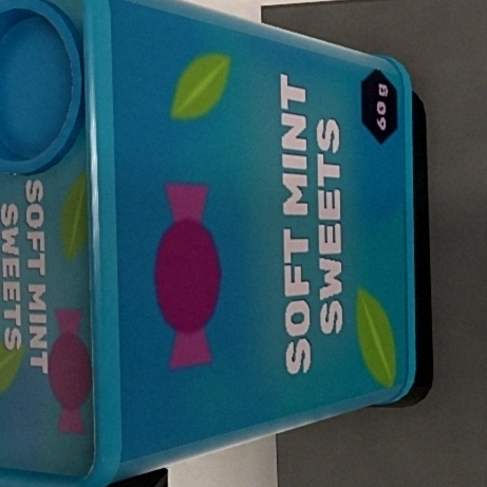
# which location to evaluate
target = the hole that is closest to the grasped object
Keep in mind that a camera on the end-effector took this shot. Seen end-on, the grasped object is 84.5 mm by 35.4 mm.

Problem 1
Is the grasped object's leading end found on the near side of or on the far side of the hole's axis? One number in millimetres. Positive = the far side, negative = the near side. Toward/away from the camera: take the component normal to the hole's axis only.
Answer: -4
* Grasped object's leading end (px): x=351, y=230

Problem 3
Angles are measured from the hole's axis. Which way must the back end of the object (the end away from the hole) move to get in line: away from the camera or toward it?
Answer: Toward it

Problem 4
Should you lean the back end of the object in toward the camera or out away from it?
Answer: toward
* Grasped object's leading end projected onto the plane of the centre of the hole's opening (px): x=376, y=230
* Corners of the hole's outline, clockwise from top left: x=293, y=90, x=425, y=82, x=434, y=407, x=303, y=406
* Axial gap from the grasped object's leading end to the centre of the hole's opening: 20 mm
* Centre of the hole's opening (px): x=363, y=248

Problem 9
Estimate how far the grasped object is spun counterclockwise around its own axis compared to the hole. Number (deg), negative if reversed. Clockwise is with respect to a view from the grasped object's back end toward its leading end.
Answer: -1

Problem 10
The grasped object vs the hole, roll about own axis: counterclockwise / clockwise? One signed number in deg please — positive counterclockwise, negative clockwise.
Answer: -1

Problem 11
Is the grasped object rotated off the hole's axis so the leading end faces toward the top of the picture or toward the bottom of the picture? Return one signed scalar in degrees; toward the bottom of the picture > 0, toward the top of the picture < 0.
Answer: 1
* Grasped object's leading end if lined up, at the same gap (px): x=337, y=249
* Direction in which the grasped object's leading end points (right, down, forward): [0.42, -0.04, 0.91]
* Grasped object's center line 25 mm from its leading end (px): x=291, y=231
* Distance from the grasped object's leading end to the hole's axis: 6 mm
